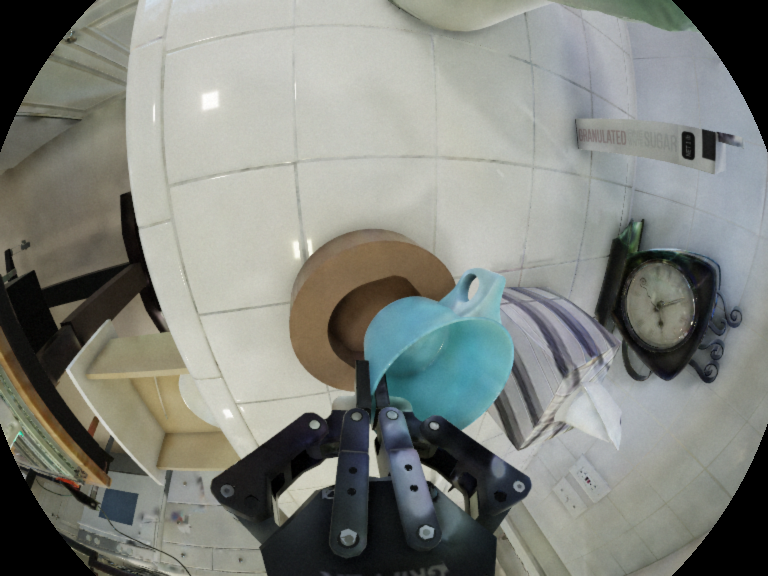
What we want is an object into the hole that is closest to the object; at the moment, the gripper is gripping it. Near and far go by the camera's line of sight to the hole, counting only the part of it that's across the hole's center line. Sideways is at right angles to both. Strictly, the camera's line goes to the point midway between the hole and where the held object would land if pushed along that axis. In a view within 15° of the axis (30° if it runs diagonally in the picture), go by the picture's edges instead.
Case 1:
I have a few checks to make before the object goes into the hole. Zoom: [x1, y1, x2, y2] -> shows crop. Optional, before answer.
[290, 200, 530, 440]
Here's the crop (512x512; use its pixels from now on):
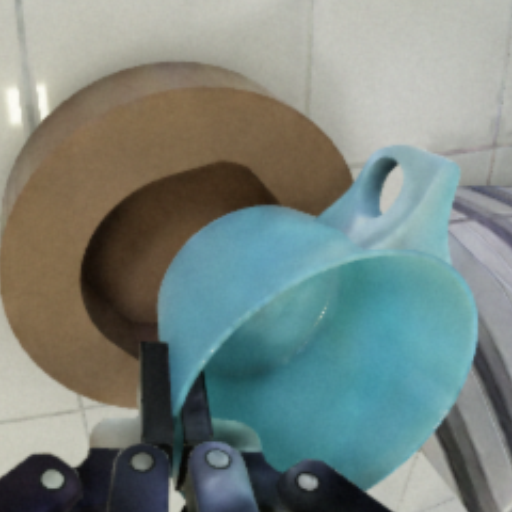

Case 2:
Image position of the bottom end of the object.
[247, 291]

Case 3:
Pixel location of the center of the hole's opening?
[192, 273]

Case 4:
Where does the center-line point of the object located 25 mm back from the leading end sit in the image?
[278, 329]

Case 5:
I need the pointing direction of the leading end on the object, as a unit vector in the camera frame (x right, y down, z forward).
[-0.33, -0.36, 0.87]

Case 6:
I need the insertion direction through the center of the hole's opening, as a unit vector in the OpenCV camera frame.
[-0.28, -0.41, 0.87]

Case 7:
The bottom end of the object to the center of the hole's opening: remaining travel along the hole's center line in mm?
13.9 mm

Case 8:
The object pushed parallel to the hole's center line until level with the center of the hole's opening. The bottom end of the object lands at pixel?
[235, 270]

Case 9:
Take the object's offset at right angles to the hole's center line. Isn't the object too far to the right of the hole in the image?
Yes

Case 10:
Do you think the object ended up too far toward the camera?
No

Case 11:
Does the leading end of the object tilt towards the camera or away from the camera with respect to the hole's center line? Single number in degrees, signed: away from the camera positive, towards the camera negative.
+1

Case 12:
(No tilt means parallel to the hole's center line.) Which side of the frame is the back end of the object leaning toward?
Right

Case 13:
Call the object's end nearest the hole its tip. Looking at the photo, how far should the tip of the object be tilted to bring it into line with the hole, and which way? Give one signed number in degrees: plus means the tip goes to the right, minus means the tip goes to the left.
4°
